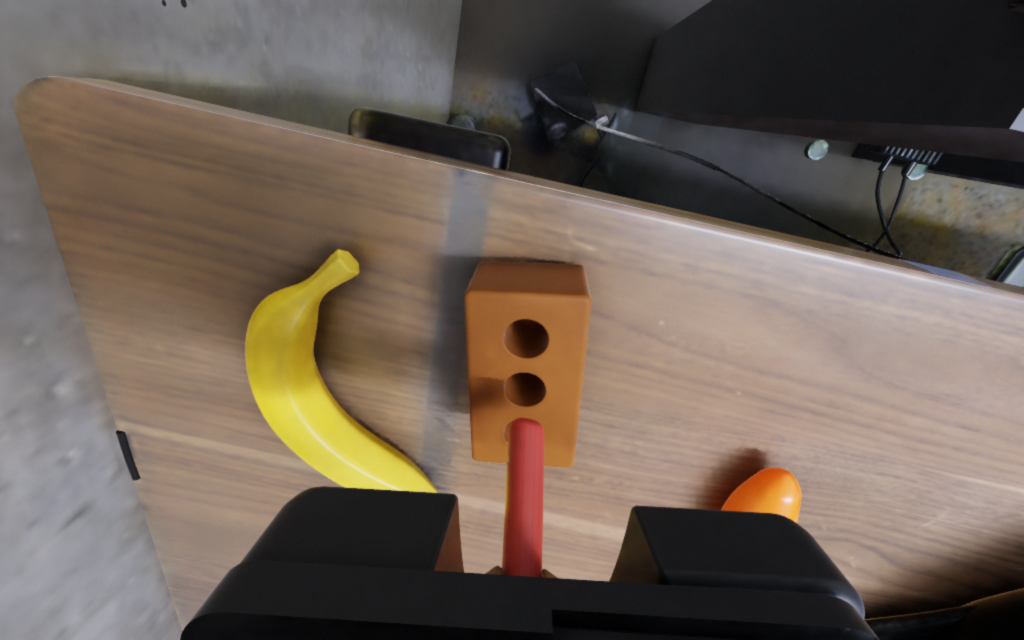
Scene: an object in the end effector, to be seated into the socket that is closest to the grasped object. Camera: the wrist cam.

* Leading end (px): (526, 421)
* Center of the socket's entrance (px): (524, 390)
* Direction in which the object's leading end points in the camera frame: [0.13, -0.72, 0.68]

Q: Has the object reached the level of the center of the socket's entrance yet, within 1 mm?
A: No
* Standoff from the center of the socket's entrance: 22.0 mm
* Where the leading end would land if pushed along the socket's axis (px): (529, 390)
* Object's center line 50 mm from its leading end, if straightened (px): (518, 525)

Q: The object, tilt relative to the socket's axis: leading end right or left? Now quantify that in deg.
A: Right, 2°

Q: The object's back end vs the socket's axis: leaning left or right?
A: Left

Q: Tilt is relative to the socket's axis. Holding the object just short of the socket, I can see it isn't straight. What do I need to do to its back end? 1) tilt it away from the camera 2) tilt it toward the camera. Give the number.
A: 2
